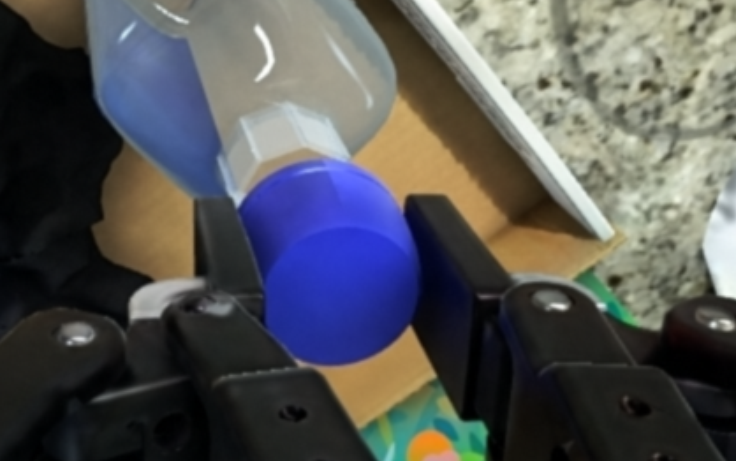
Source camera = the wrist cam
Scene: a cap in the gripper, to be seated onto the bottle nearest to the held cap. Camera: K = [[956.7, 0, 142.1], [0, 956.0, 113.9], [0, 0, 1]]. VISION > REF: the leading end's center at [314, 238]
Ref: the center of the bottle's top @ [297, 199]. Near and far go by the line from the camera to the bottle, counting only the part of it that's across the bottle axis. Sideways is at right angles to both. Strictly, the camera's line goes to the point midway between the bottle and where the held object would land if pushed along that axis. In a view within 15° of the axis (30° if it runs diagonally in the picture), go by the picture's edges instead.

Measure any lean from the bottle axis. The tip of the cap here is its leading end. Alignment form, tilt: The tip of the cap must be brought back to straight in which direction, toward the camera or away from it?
The tip must be brought back 9° toward the camera.
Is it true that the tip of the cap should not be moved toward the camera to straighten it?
No
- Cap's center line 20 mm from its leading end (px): [338, 293]
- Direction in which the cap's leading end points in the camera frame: [-0.03, -0.32, 0.95]
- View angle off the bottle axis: 35°
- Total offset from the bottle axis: 0 mm
